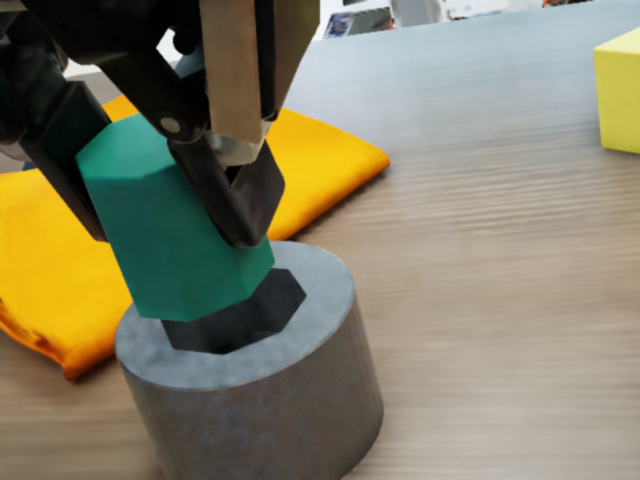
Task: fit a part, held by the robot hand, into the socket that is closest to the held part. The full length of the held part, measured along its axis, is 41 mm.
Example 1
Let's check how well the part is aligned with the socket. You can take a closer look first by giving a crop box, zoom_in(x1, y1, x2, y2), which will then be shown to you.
zoom_in(50, 90, 420, 460)
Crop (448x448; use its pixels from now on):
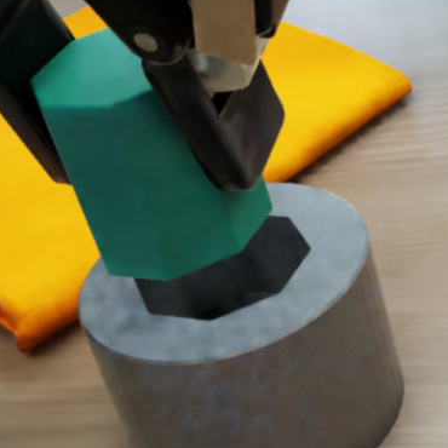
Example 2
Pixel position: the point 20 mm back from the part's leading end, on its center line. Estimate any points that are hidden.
(155,146)
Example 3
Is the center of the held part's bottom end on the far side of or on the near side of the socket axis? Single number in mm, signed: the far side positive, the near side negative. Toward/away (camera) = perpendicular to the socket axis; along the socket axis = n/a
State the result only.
-2.7
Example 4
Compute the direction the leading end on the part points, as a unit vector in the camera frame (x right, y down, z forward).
[0.23, 0.82, 0.52]
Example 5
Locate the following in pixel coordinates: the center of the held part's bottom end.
(183,226)
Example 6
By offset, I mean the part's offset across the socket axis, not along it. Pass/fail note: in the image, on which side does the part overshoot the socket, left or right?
Left
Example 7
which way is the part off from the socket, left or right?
left
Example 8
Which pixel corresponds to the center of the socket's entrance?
(221,263)
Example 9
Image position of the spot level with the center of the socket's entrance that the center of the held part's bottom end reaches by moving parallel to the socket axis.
(201,277)
